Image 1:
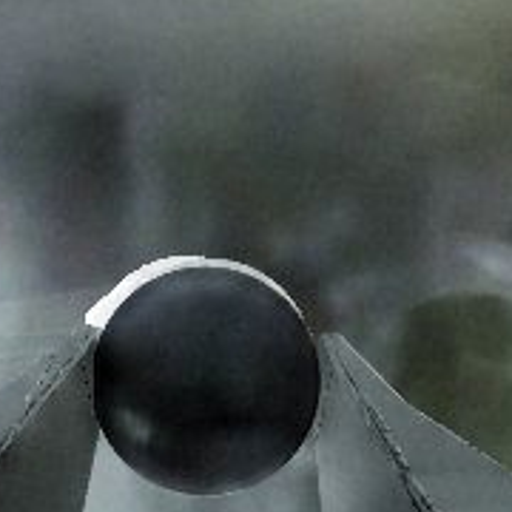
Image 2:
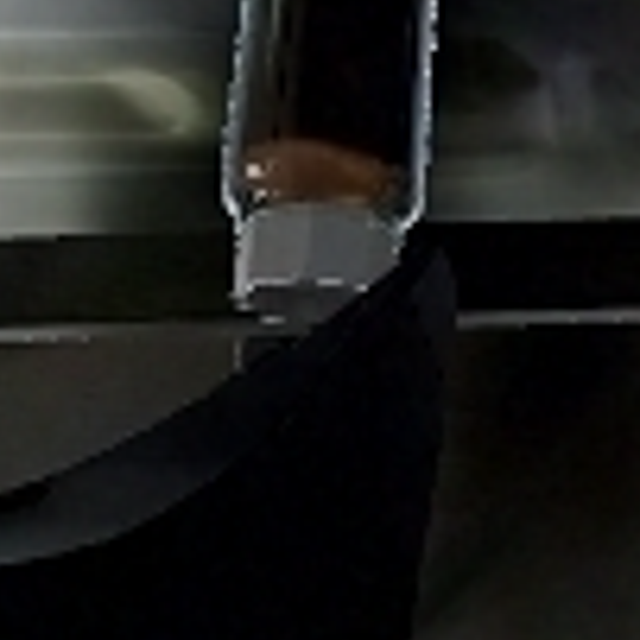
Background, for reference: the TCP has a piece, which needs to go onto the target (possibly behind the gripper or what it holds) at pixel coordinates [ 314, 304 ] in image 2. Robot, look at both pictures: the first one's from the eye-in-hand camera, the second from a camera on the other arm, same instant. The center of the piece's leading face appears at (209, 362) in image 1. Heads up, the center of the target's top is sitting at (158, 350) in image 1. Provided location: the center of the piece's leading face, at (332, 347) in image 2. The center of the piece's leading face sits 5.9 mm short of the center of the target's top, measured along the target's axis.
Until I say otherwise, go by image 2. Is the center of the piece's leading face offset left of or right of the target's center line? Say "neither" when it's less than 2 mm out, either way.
right

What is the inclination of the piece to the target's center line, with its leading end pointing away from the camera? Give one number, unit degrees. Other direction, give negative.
-11

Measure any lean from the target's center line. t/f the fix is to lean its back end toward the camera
true

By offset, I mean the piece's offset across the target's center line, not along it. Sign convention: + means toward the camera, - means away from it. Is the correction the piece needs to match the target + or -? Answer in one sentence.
The correction is +.

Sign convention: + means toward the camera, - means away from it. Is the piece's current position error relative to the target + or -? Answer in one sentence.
The error is -.

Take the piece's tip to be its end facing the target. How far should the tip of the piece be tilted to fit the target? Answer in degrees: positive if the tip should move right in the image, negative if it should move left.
-3°

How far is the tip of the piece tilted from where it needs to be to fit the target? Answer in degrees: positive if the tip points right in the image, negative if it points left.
+3°
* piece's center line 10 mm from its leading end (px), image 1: (207, 372)
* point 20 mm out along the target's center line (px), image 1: (132, 350)
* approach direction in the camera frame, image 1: [0.14, 0.17, 0.98]
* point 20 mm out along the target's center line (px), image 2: (305, 402)
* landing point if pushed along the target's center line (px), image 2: (334, 320)
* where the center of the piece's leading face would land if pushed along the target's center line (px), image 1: (214, 361)

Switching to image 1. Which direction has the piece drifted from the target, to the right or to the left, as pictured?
It has drifted to the right.
